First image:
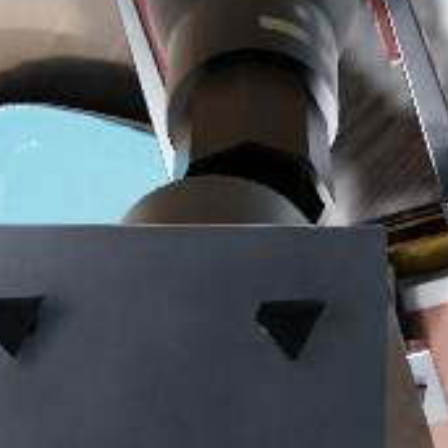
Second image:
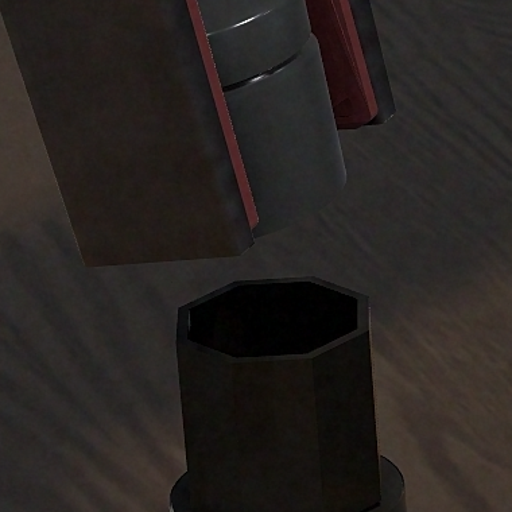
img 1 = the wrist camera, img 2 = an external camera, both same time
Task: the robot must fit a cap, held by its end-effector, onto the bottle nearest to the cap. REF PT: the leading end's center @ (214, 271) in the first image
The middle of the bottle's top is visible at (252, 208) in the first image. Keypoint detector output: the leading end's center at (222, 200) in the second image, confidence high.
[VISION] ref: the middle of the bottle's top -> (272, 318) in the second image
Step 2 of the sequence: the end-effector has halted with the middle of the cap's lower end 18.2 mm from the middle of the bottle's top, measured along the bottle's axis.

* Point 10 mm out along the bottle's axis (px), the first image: (252, 249)
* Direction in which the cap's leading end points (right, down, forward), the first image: [0.05, -0.50, 0.87]
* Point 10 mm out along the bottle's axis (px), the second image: (266, 245)
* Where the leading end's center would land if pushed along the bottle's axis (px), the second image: (233, 334)
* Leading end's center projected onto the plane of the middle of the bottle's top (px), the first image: (216, 195)
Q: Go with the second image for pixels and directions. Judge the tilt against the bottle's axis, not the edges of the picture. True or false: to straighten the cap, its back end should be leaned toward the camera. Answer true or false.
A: true
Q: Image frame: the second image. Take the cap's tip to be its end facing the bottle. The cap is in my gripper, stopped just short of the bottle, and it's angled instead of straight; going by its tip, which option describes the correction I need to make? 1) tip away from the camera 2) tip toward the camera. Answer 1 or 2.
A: 1
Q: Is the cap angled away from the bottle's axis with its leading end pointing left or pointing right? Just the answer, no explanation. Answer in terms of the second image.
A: Right
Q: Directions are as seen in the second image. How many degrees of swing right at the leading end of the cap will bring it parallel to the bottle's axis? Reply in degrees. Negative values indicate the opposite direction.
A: -7.2
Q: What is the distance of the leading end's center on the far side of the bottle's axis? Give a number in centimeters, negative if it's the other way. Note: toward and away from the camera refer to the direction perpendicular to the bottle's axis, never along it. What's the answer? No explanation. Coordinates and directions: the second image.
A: -0.35
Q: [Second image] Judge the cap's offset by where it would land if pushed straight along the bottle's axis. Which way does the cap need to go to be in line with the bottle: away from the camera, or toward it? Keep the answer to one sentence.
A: It needs to go away from the camera.
